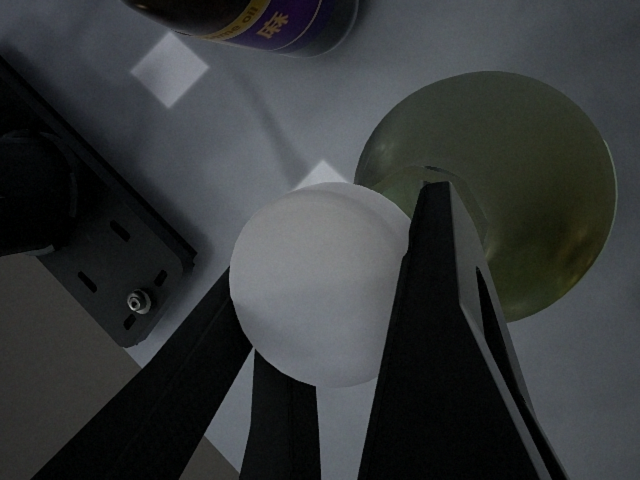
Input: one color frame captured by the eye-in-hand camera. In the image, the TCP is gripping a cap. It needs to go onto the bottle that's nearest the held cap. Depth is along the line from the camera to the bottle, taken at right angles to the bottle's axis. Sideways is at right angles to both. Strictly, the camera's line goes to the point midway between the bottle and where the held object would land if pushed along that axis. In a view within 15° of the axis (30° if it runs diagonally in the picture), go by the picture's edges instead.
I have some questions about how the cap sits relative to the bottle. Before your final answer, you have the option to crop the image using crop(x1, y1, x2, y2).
crop(190, 70, 510, 390)
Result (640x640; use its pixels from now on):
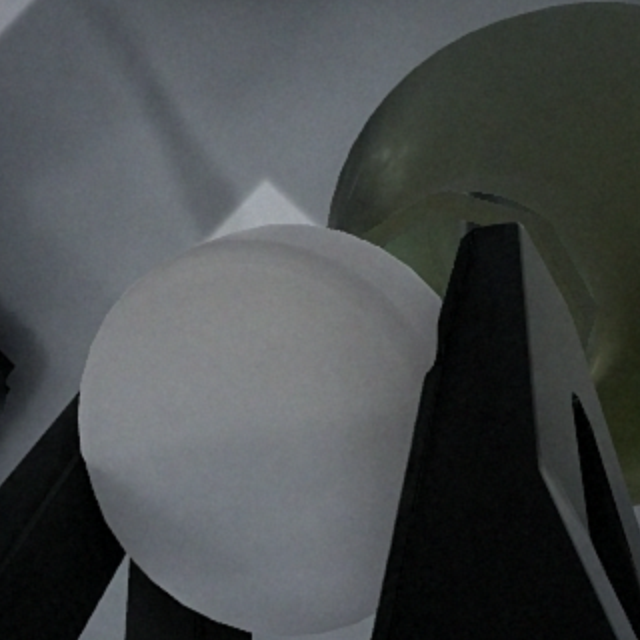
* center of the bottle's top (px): [445, 331]
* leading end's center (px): [305, 408]
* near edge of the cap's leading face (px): [462, 318]
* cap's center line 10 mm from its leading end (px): [259, 442]
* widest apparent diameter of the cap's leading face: 377 px
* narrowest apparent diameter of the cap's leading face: 334 px
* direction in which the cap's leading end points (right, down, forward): [0.38, -0.21, 0.90]
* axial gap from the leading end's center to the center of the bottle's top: 20.2 mm
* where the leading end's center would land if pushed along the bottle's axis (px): [378, 366]
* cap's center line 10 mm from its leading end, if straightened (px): [258, 434]

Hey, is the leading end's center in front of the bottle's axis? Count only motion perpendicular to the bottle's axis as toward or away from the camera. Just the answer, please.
no

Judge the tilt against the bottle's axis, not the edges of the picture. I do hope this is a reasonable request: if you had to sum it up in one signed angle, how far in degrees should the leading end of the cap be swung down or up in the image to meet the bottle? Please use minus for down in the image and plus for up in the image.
-3.3°

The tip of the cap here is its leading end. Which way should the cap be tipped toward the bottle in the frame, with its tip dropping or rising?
dropping
